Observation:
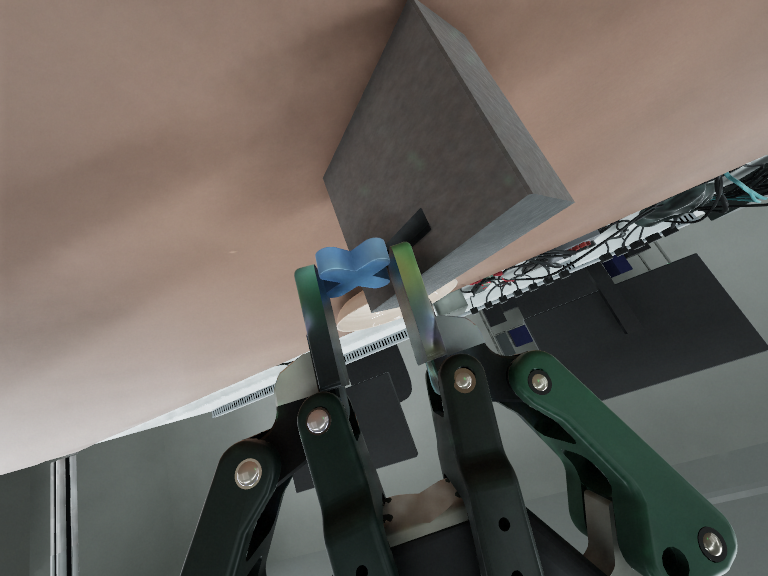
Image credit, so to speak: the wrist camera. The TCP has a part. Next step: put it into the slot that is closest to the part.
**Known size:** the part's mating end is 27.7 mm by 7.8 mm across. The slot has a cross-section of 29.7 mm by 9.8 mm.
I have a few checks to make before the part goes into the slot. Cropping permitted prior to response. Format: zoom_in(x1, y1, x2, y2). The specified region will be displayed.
zoom_in(240, 160, 460, 380)
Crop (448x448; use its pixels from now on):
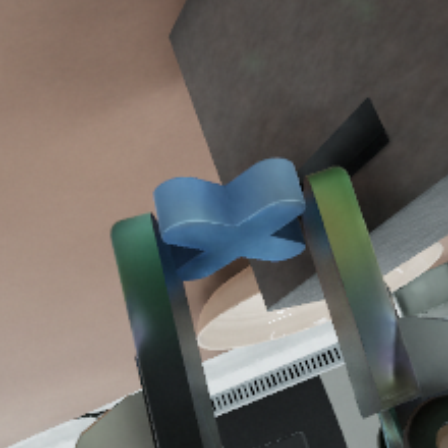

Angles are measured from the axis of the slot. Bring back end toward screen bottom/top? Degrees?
Toward screen bottom, 12°

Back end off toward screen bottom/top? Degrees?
Toward screen top, 12°

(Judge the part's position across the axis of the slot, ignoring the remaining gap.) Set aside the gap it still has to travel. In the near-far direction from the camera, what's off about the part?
It's too far from the camera.

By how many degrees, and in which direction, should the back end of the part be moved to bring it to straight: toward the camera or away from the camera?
9°, away from the camera

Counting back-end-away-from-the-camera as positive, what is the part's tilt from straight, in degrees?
-9 degrees

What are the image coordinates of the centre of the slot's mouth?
(331, 165)

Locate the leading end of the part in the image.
(294, 236)

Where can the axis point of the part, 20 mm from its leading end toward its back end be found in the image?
(211, 221)

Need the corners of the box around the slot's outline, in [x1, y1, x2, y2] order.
[285, 95, 390, 222]

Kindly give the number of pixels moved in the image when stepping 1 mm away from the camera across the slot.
3.4

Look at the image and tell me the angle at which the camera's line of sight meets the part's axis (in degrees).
43

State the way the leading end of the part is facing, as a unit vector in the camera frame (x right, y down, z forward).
[0.68, 0.09, 0.73]

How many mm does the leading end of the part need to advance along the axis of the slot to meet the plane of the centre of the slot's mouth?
9.5 mm

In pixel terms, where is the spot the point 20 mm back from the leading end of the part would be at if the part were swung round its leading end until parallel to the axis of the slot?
(201, 246)

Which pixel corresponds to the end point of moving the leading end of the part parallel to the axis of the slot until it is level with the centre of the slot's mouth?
(331, 231)

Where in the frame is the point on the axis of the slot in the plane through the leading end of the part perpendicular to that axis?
(293, 165)
